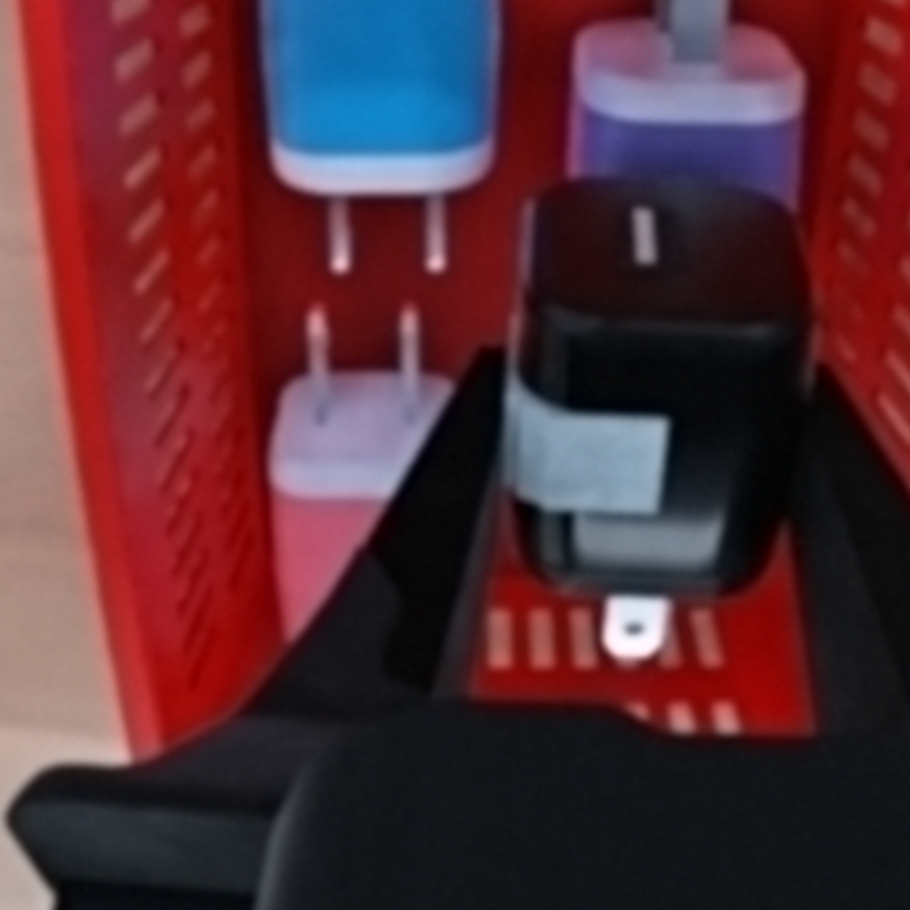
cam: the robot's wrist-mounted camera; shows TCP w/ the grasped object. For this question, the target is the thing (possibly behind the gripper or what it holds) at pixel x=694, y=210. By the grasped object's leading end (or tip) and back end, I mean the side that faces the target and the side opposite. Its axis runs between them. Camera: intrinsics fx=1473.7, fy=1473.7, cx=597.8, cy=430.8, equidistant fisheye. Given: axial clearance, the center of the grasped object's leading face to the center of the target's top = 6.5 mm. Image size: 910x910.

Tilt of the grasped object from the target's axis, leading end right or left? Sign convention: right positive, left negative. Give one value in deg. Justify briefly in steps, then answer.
Leading end at x=648, y=308
30 mm back along its center line: x=658, y=464
If it were straight, that would be at x=678, y=443
The difference has a component of 24.6 px left
At about 9.64 px/mm, that's 24.6 / 9.64 = 2.6 mm
Its back end leans asin(2.6 / 30) = 5° that way, so its leading end points right
Answer: 5
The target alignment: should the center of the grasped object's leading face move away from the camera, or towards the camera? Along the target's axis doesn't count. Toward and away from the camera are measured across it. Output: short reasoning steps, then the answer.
Leading end at x=648, y=308, target at x=694, y=210
Gap along the axis ≈ 6.5 mm
Pushed straight on, it lands at x=643, y=284
Its miss has a component of 58.4 px away from the camera
Scale that way ≈ 7.29 px/mm
Offset = 58.4 / 7.29 = 8.0 mm
Answer: towards
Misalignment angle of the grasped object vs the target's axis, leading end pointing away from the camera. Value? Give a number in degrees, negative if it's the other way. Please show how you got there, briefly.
Leading end at x=648, y=308
30 mm back along its center line: x=658, y=464
If it were straight, that would be at x=678, y=443
The difference has a component of 16.3 px away from the camera
At about 8.01 px/mm, that's 16.3 / 8.01 = 2.0 mm
Its back end leans asin(2.0 / 30) = 4° that way, so its leading end points towards the camera
Answer: -4
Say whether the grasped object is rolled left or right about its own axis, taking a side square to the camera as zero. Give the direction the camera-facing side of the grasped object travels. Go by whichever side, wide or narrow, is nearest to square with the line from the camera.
right
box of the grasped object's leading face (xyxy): [542, 166, 766, 434]
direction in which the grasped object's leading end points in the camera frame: [-0.01, -0.61, 0.79]
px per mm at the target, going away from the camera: 7.4
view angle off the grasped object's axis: 33 degrees
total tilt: 6 degrees
